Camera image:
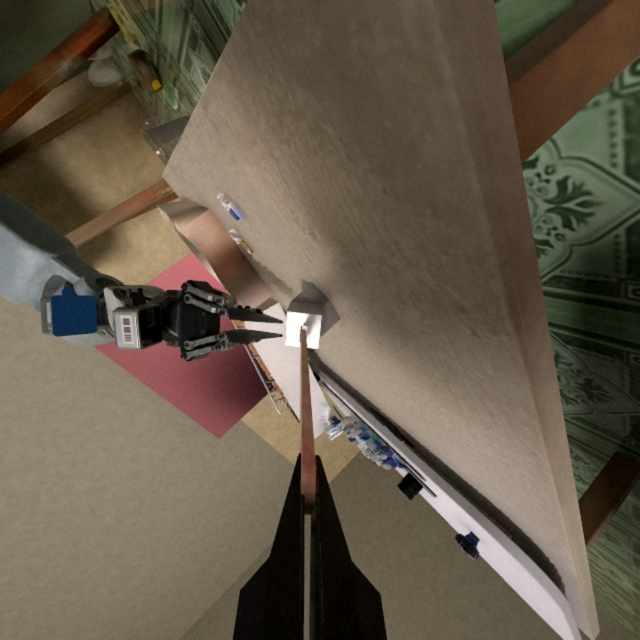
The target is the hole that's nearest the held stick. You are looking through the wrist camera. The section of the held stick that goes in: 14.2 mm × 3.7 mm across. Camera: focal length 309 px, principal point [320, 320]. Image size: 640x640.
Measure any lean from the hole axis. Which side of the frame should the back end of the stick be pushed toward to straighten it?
Left
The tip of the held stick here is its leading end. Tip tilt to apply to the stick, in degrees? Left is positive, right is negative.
-4°
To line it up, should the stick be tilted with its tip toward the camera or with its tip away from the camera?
Tilt it 15° with its tip toward the camera.
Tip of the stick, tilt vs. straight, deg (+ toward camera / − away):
-15°
